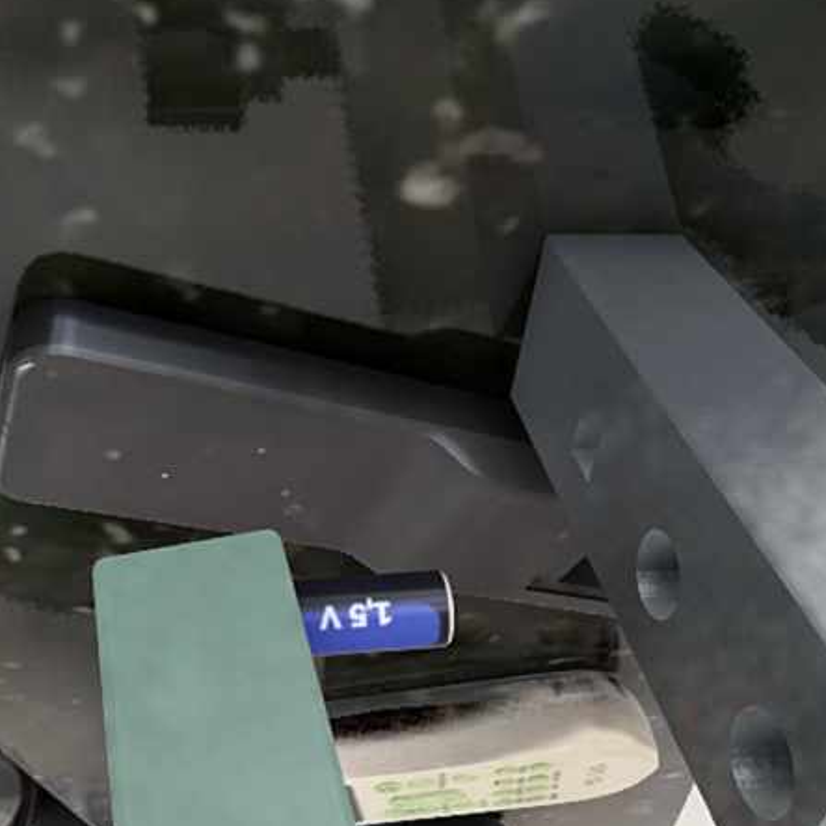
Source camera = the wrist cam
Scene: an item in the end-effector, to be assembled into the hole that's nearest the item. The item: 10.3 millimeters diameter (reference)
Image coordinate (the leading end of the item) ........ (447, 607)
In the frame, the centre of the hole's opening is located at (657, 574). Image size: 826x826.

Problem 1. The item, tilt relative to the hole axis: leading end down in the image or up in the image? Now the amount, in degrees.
up, 2°
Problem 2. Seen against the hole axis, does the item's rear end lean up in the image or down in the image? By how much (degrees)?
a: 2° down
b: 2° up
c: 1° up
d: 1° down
a
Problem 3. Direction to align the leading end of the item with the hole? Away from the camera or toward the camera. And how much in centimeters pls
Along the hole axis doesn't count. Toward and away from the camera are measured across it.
toward, 0.1 cm
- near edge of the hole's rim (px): (679, 573)
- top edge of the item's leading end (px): (444, 569)
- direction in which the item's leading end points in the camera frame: [1.00, -0.07, 0.04]
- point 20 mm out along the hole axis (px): (513, 578)
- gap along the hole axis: 2.9 cm
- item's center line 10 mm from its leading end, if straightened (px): (374, 609)
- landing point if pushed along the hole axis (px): (654, 600)
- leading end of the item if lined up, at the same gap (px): (448, 580)
